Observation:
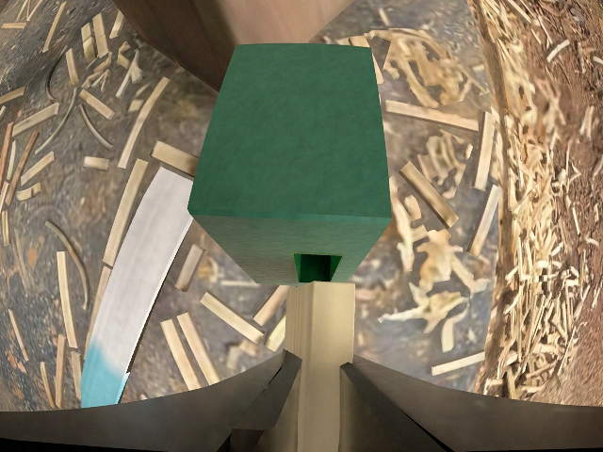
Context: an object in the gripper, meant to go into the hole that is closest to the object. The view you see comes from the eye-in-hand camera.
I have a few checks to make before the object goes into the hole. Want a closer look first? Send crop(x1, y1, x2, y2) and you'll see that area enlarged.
crop(120, 122, 450, 452)
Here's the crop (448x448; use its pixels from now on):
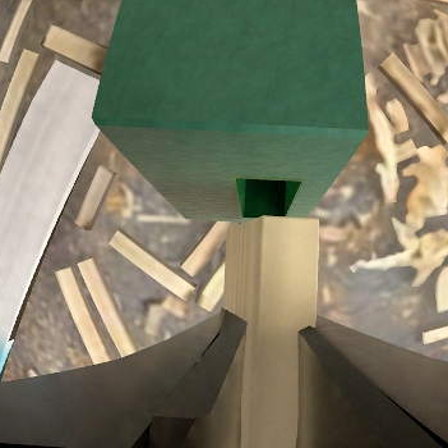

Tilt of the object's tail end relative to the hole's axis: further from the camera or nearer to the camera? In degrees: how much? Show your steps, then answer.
If it were straight, the object would be seen about 81° from end-on
It's seen about 86° from end-on
Its tail end leans 86 - 81 = 5° further from the camera, so its leading end points nearer to the camera
So: further, 5°

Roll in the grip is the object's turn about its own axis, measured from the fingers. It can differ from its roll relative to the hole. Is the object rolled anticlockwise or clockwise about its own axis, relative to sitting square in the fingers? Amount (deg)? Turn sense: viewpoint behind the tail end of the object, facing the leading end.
clockwise, 13°

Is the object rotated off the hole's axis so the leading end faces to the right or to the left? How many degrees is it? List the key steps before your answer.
Leading end at (263, 224)
30 mm back along its center line: (255, 397)
If it were straight, that would be at (253, 401)
The difference has a component of 2.1 px to the right
At about 6.11 px/mm, that's 2.1 / 6.11 = 0.3 mm
Its tail end leans asin(0.3 / 30) = 1° that way, so its leading end points to the left
So: left, 1°

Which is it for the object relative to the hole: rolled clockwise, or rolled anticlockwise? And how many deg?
clockwise, 13°

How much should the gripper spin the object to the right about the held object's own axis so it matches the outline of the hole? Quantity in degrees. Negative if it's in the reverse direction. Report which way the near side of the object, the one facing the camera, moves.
-13

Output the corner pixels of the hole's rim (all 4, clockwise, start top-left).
(235, 178), (301, 181), (284, 219), (242, 217)

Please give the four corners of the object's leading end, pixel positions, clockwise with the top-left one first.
(226, 228), (261, 215), (320, 218), (265, 230)

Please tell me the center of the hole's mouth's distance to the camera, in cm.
6.7 cm

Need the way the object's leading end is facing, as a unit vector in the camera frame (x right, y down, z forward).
[0.05, -0.96, 0.28]

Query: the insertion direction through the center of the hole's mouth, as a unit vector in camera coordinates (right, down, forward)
[0.06, -0.93, 0.35]

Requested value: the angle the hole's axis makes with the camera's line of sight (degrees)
78°

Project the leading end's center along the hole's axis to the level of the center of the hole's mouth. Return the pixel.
(264, 203)

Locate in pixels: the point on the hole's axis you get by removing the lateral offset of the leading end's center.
(264, 224)
